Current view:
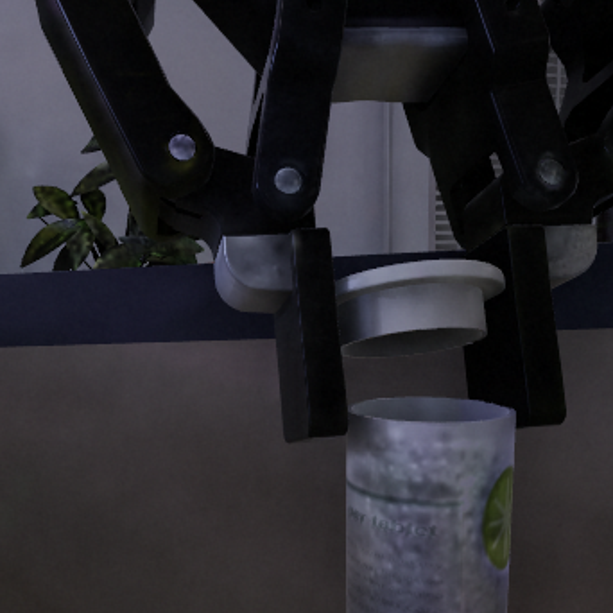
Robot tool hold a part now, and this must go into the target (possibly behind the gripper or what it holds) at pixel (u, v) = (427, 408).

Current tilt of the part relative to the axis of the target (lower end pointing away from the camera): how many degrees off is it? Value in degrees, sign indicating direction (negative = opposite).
-14
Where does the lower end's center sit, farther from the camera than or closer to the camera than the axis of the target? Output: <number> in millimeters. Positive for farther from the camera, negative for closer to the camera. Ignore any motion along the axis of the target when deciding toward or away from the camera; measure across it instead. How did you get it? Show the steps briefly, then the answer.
Lower end at (409, 344), target at (427, 408)
Gap along the axis ≈ 11.8 mm
Pushed straight in, it lands at (408, 405)
Its miss has a component of 2.8 px farther from the camera
Scale that way ≈ 0.84 px/mm
Offset = 2.8 / 0.84 = 3.3 mm
Answer: 3.3
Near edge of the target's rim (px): (428, 422)
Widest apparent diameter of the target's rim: 158 px
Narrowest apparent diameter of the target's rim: 24 px
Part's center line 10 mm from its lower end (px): (403, 293)
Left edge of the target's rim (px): (351, 407)
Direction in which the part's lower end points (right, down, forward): [0.07, 0.99, -0.12]
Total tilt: 15°
